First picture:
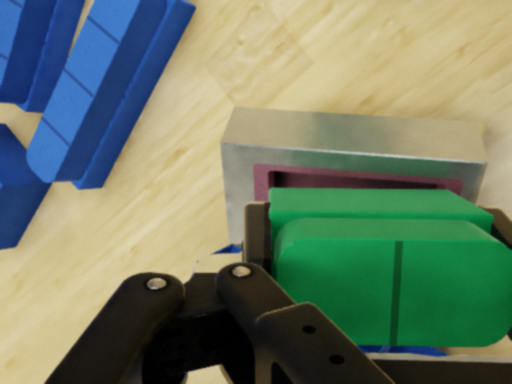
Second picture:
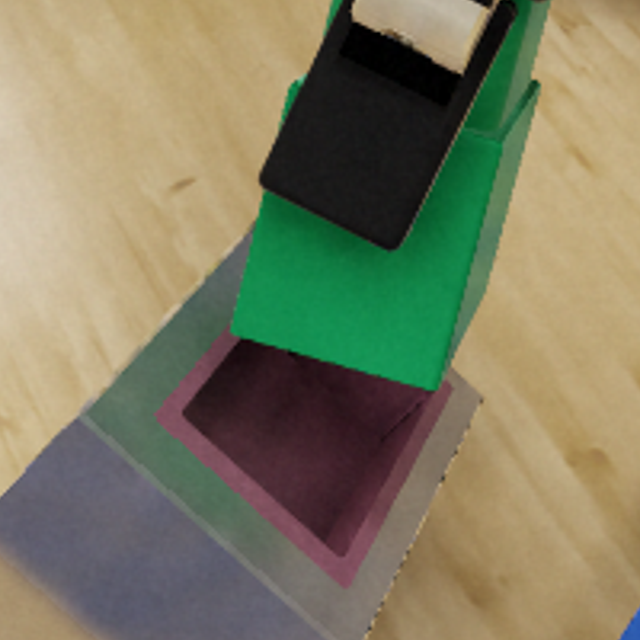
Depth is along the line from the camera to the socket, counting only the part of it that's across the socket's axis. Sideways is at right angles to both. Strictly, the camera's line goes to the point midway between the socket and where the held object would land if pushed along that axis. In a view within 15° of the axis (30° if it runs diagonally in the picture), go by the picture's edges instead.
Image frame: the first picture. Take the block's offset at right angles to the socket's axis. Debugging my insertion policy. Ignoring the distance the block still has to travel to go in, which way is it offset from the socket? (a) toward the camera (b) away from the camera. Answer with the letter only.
a
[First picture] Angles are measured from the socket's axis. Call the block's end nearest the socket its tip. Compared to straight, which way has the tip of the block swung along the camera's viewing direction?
Away from the camera
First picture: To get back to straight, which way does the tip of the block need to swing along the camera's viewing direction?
Toward the camera
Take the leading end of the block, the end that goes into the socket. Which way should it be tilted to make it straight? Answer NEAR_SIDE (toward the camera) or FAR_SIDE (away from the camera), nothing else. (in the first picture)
NEAR_SIDE
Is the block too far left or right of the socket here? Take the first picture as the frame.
right
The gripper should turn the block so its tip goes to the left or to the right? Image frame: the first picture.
So the tip goes to the right.
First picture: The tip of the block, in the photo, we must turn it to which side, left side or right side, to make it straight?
right
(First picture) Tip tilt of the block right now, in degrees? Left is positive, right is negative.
+10°
